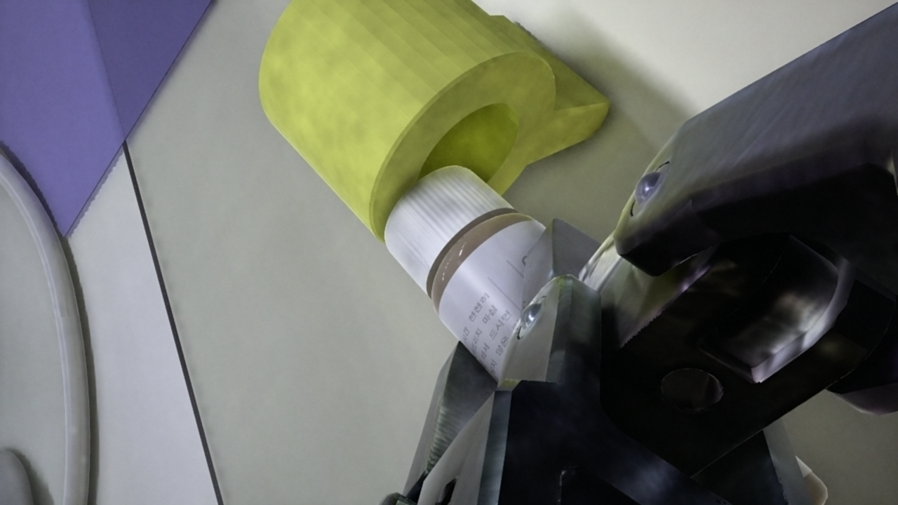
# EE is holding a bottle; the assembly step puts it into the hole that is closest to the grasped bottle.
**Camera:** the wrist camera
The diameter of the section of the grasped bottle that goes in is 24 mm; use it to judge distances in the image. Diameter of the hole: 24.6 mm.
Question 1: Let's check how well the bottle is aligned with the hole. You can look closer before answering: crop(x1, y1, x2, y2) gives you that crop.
crop(240, 10, 620, 390)
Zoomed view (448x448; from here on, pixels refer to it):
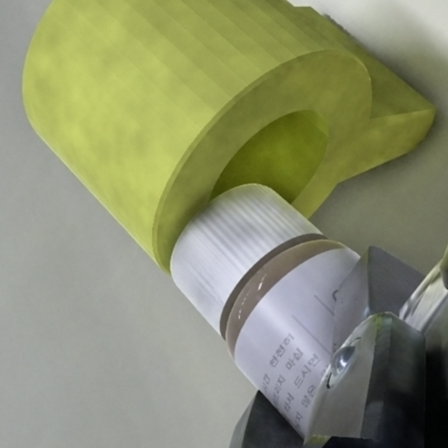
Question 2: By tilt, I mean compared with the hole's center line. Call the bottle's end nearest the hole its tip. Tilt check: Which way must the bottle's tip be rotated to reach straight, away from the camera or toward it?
The tip must be rotated 4° toward the camera.
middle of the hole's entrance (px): (269, 175)
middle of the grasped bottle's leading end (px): (223, 236)
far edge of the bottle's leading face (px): (249, 258)
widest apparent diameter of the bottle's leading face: 135 px
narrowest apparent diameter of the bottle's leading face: 71 px
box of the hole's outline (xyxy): [207, 109, 328, 236]
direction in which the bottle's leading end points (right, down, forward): [-0.61, -0.63, 0.48]
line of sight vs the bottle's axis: 58°
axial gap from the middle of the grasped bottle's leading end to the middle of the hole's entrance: 1.7 mm
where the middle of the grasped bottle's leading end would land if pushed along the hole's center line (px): (216, 229)
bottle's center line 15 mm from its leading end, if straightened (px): (287, 300)
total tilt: 4°
